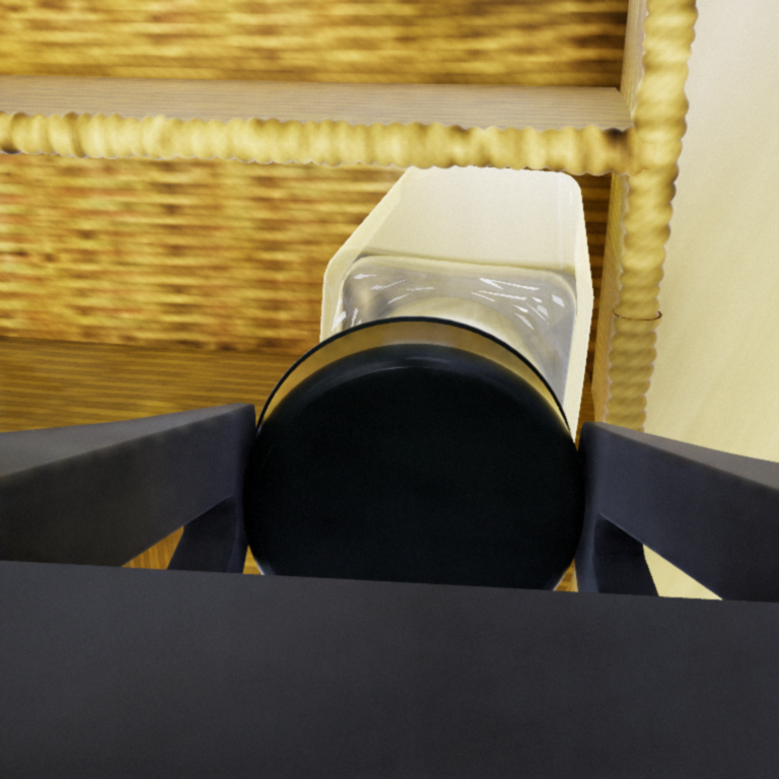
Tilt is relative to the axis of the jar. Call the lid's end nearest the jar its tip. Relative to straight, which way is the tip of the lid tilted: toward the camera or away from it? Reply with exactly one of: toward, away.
away

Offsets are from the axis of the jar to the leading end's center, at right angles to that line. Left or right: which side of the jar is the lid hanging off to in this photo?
left

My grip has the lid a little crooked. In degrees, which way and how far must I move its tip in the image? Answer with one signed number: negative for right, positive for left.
-8°

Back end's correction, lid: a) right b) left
b

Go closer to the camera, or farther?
Closer.
